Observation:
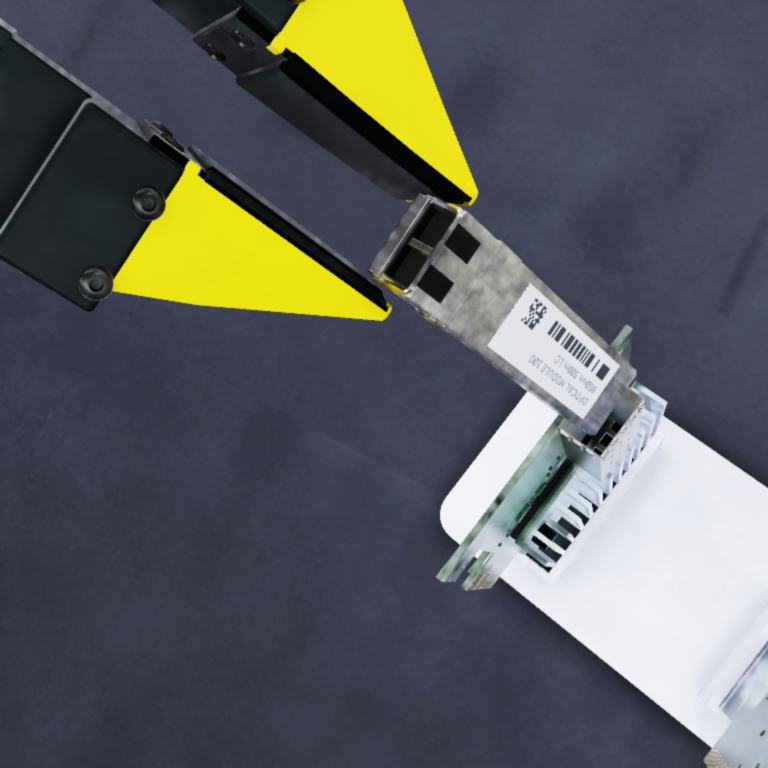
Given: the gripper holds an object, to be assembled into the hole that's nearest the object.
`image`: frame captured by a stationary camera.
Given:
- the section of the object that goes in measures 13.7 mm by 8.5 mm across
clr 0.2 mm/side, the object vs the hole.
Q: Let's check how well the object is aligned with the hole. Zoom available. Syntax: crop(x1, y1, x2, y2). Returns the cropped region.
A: crop(430, 250, 750, 570)
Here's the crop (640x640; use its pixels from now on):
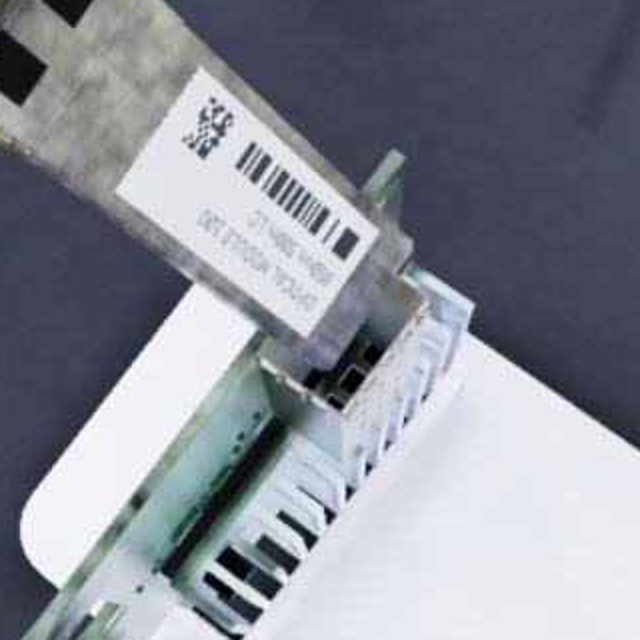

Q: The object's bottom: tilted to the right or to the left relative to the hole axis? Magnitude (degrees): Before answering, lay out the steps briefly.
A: Bottom at (338, 290)
50 mm back along its center line: (29, 33)
If it were straight, that would be at (333, 139)
The difference has a component of 306.5 px to the left
At about 15.47 px/mm, that's 306.5 / 15.47 = 19.8 mm
Its upper end leans asin(19.8 / 50) = 23° that way, so its bottom points to the right
So: right, 23°

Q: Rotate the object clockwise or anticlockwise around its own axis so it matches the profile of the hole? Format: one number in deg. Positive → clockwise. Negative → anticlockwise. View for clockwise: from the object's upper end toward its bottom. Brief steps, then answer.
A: Across its bottom, its midline runs from (293, 354) to (382, 226)
Matched to the hole, that would run from (293, 354) to (383, 226)
So it's rolled about 1° anticlockwise
So: 1

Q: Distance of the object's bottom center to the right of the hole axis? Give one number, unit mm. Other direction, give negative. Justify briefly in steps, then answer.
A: Bottom at (338, 290), hole at (341, 326)
Gap along the axis ≈ 18.3 mm
Pushed straight in, it lands at (339, 325)
Its miss has a component of 2.6 px to the left
Scale that way ≈ 10.52 px/mm
Offset = 2.6 / 10.52 = 0.2 mm
So: -0.2

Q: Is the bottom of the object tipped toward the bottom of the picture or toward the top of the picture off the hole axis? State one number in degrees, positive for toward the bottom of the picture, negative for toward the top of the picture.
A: 12

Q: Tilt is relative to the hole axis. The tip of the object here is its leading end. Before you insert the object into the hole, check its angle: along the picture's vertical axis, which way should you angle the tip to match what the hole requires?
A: Up
